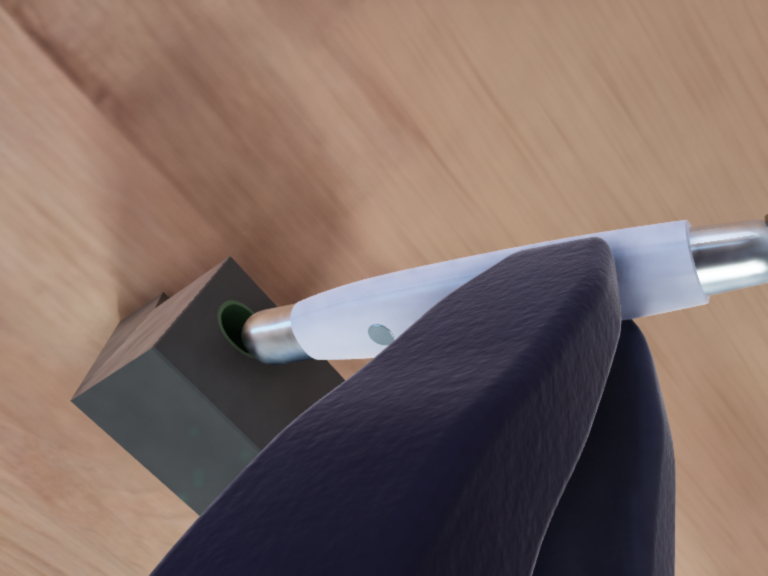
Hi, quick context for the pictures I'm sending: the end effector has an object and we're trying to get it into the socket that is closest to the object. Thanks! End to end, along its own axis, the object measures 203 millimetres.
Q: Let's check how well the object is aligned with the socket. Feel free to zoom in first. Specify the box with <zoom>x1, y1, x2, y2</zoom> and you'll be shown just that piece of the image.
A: <zoom>160, 180, 450, 470</zoom>
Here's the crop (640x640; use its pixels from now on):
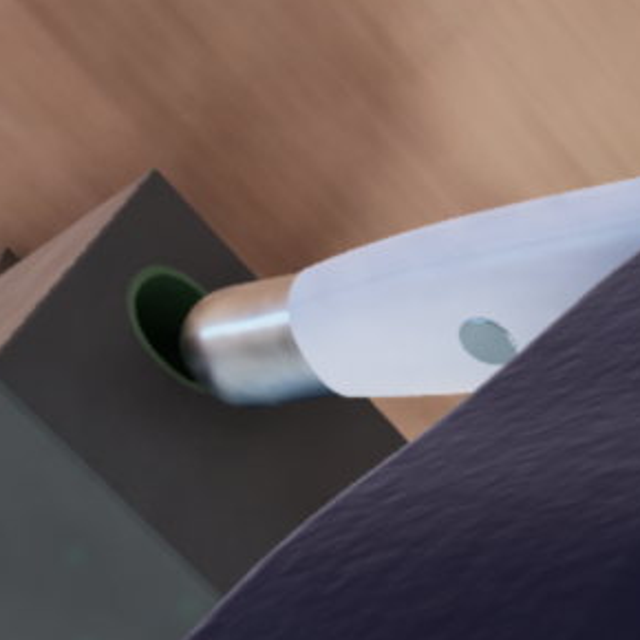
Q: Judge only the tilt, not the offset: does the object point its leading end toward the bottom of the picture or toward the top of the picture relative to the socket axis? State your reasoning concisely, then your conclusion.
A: Leading end at [196, 356]
30 mm back along its center line: [438, 309]
If it were straight, that would be at [414, 230]
The difference has a component of 79.7 px toward the bottom of the picture
At about 11.28 px/mm, that's 79.7 / 11.28 = 7.1 mm
Its rear end leans asin(7.1 / 30) = 14° that way, so its leading end points toward the top of the picture
Answer: up
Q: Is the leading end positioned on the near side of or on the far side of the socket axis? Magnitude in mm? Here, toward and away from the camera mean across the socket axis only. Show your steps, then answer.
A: Leading end at [196, 356], socket at [185, 330]
Gap along the axis ≈ 7.6 mm
Pushed straight in, it lands at [148, 384]
Its miss has a component of 59.4 px to the near side
Scale that way ≈ 6.85 px/mm
Offset = 59.4 / 6.85 = 8.7 mm
Answer: 8.7 mm to the near side
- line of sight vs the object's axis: 45 deg
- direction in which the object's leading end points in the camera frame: [-0.82, 0.18, 0.54]
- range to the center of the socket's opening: 16.1 cm
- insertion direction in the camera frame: [-0.75, 0.42, 0.52]
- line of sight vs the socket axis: 47 deg
